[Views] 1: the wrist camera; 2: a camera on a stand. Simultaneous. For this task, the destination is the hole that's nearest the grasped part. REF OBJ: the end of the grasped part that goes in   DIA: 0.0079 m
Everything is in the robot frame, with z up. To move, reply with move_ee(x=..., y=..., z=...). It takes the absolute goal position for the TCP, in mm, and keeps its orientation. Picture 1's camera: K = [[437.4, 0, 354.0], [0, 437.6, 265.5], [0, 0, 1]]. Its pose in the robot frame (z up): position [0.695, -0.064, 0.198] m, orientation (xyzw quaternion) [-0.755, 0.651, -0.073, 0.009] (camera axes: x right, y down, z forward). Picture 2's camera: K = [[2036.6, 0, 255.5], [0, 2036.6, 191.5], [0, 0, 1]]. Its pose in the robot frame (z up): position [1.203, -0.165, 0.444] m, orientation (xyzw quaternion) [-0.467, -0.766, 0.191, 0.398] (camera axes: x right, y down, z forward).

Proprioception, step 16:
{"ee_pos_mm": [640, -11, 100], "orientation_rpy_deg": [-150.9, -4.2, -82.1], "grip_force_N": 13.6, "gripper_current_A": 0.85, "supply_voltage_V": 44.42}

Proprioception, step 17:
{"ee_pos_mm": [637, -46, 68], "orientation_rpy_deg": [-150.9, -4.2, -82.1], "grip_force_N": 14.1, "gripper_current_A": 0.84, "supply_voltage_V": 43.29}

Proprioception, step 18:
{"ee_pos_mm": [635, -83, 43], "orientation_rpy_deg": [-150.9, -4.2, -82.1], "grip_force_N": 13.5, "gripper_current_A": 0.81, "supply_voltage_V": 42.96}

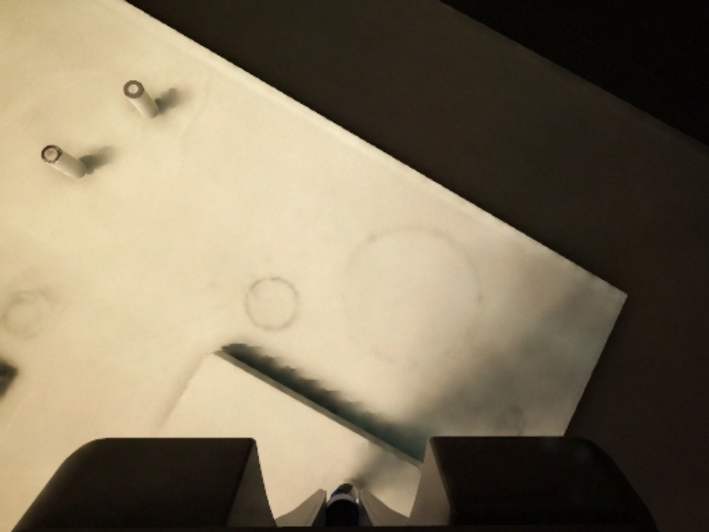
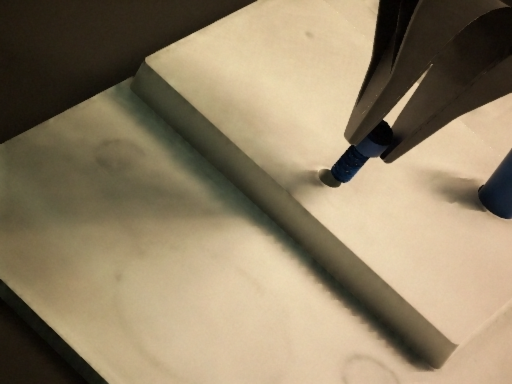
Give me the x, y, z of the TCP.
[635, -83, 43]

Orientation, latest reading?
[-150.9, -4.2, -82.1]

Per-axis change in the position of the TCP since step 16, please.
[-5, -72, -57]
